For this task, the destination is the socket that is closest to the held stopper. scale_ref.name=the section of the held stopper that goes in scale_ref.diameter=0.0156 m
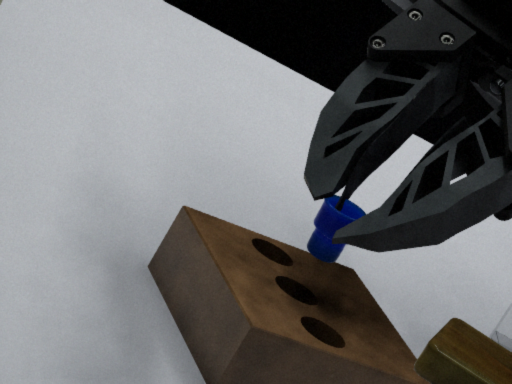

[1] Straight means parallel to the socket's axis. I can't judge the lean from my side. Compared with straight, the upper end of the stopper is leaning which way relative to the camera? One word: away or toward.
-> toward
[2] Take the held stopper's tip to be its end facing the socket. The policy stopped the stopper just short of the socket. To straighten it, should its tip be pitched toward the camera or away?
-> Its tip should be pitched toward the camera.
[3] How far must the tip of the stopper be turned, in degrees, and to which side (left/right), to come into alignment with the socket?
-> 2 degrees, left
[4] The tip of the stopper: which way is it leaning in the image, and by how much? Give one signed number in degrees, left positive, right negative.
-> -2°
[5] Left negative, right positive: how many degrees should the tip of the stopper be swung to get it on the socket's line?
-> -2°
